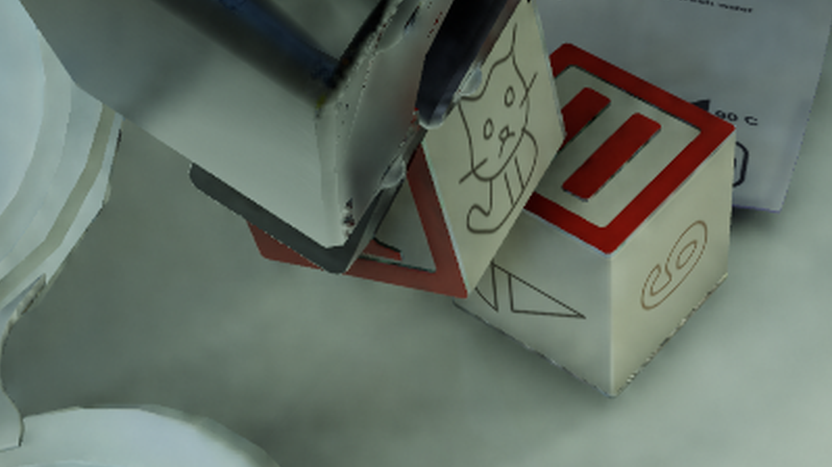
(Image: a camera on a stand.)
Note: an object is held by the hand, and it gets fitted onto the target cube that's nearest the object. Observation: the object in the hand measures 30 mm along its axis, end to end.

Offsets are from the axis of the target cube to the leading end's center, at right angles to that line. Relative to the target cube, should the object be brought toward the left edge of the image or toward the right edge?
It should be brought toward the right edge.
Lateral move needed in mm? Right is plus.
22.6 mm
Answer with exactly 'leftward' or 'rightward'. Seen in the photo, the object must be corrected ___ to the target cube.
rightward
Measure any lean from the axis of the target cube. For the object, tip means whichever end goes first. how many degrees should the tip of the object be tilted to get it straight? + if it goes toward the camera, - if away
-5°
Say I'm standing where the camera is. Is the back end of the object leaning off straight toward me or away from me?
Away
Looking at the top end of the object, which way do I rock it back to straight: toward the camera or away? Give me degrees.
Toward the camera, 5°
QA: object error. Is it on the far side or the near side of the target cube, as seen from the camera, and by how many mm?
Near side, 10.7 mm
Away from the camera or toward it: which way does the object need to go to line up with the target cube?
away
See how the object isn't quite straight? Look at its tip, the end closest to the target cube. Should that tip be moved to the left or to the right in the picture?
Left
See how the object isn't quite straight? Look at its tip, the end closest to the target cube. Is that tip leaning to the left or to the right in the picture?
Right
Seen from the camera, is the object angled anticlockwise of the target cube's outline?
Yes
